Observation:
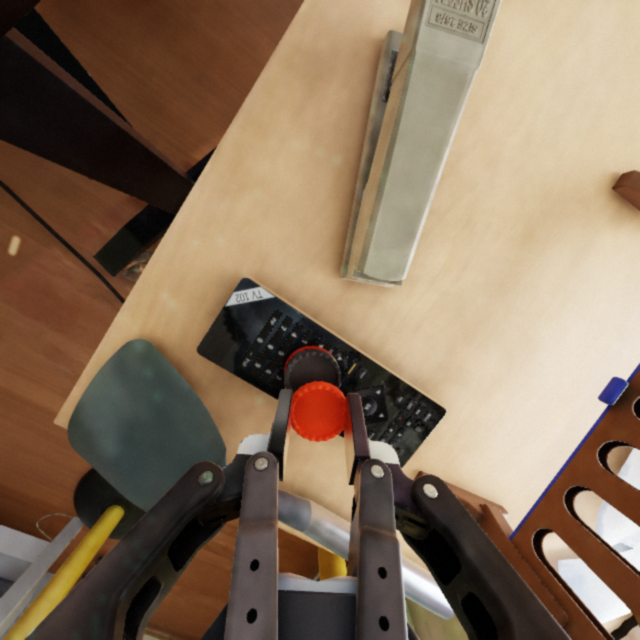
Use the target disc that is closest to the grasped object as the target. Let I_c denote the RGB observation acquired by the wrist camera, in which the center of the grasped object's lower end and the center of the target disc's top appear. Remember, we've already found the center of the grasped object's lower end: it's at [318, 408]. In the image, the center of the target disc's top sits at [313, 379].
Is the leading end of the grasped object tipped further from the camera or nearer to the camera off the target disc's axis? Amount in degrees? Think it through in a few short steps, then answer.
If it were straight, the grasped object would be seen about 31° from end-on
It's seen about 27° from end-on
Its rear end leans 31 - 27 = 4° nearer to the camera, so its leading end points further from the camera
So: further, 4°
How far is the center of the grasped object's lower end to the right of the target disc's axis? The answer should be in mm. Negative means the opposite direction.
+0.5
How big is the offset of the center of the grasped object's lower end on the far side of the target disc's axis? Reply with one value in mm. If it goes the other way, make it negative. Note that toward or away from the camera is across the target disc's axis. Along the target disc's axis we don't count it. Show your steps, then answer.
Leading end at [318, 408], target disc at [313, 379]
Gap along the axis ≈ 4.9 mm
Pushed straight on, it lands at [317, 404]
Its miss has a component of 25.1 px further from the camera
Scale that way ≈ 1.59 px/mm
Offset = 25.1 / 1.59 = 15.8 mm
So: +15.8
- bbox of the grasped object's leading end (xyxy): [289, 380, 347, 435]
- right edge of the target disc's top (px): [341, 374]
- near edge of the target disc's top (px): [308, 352]
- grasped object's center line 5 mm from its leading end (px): [318, 413]
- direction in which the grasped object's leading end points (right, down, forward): [-0.01, -0.14, 0.99]
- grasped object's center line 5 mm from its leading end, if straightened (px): [319, 413]
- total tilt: 6°
